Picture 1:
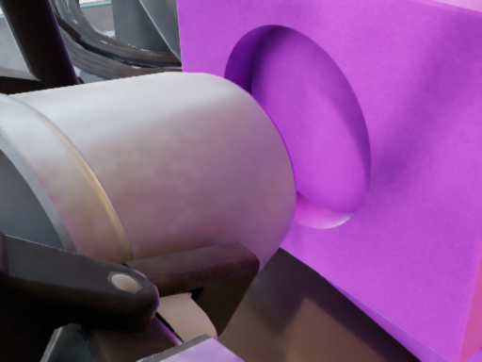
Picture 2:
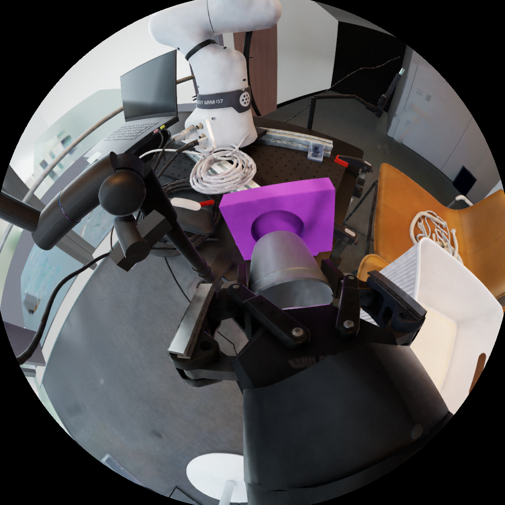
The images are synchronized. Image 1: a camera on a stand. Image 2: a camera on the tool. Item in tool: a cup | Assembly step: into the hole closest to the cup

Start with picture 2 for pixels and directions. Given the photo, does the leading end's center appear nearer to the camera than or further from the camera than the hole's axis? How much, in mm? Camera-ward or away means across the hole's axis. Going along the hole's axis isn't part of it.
Further, 3.0 mm
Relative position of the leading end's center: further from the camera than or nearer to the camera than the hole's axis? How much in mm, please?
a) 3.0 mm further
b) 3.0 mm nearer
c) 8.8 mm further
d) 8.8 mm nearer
a
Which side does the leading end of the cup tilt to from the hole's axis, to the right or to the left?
Left
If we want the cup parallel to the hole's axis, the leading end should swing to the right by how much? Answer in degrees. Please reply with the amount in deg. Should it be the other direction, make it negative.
8
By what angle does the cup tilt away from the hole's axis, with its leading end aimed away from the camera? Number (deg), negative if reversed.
7
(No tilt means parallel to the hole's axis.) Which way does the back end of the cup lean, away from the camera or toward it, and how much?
Toward the camera, 7 degrees.
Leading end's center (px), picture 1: [220, 168]
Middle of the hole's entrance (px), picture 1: [288, 131]
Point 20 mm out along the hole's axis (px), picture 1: [238, 152]
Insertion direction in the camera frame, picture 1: [0.77, -0.35, 0.53]
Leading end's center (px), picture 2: [278, 250]
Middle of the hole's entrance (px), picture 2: [278, 231]
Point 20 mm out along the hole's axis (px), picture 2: [278, 244]
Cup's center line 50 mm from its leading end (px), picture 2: [286, 286]
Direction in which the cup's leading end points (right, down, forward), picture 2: [-0.05, -0.68, 0.74]
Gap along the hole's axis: 26.7 mm
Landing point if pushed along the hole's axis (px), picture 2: [278, 233]
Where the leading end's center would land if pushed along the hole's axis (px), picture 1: [287, 139]
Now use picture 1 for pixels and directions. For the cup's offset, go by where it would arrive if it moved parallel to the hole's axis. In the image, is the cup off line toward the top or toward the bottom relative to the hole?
Toward the bottom
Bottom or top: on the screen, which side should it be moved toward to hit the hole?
top
